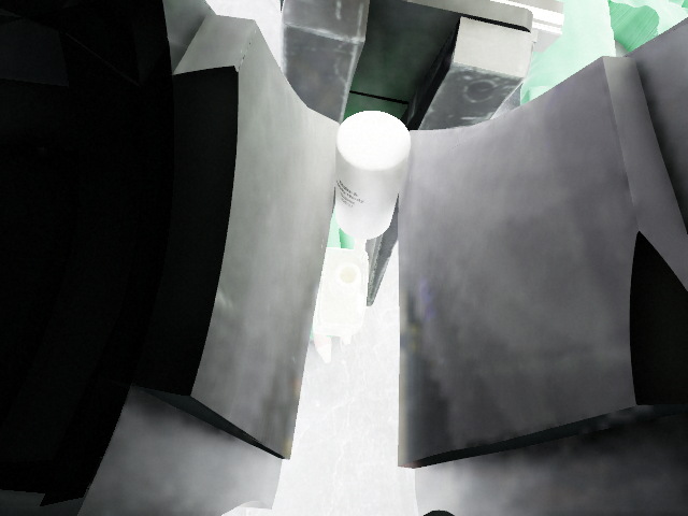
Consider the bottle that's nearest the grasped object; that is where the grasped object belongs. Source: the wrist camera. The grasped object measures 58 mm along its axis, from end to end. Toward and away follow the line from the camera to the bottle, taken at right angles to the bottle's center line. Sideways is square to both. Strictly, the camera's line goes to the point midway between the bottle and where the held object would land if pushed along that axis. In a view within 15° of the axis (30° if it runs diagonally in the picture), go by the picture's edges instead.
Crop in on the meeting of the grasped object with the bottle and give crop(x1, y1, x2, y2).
crop(310, 190, 420, 300)
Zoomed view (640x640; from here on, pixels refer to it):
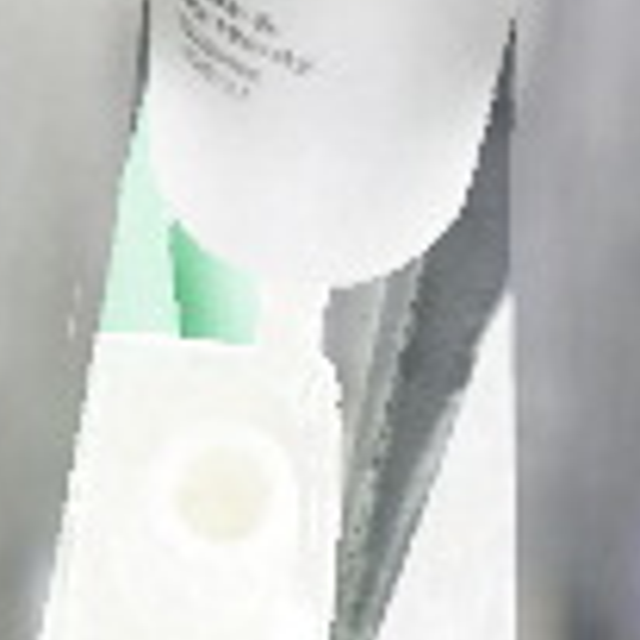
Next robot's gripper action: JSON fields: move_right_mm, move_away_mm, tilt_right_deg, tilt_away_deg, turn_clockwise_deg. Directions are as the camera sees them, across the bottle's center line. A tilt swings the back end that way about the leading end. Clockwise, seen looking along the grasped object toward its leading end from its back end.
{"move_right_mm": -0.2, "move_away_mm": 0.3, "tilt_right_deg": 7, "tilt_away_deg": 2, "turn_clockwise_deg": 0}
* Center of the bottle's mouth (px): (222, 492)
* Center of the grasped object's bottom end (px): (282, 375)
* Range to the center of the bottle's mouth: 15.1 cm
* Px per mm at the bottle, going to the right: 14.8
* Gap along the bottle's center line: 21.4 mm
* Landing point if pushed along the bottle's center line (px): (223, 497)
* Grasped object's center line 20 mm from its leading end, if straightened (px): (354, 222)
